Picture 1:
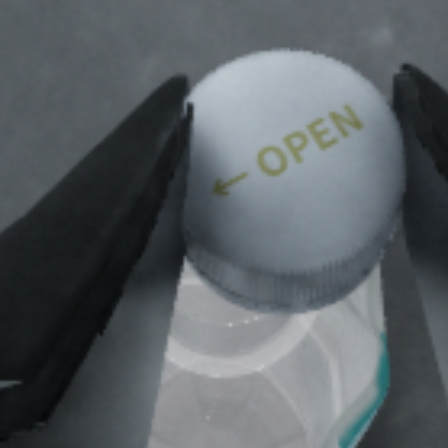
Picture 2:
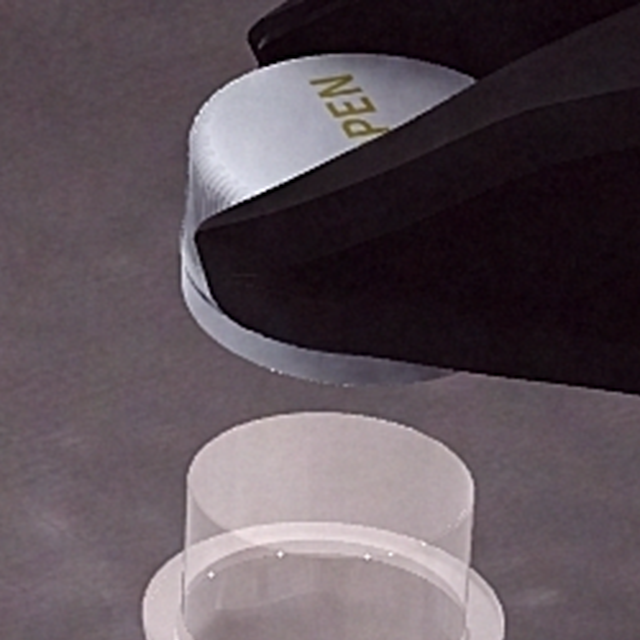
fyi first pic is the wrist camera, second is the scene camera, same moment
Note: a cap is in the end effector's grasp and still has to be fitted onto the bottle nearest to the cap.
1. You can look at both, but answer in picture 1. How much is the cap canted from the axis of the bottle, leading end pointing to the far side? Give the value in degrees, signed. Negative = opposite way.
1

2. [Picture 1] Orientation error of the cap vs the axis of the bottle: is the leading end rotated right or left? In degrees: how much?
3° right

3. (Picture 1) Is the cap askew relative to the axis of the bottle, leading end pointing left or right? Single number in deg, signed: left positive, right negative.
-3
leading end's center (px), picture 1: x=284, y=199
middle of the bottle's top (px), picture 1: x=229, y=237
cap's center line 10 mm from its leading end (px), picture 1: x=285, y=168
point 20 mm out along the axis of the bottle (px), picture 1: x=232, y=180
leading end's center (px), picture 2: x=357, y=290
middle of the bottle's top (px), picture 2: x=331, y=481
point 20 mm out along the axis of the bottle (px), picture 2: x=344, y=277
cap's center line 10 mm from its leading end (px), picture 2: x=364, y=190
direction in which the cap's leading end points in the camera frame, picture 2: [-0.04, 0.81, 0.59]
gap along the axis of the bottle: 14.9 mm
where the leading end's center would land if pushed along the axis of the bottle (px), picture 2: x=348, y=441
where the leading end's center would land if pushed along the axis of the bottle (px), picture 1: x=277, y=240
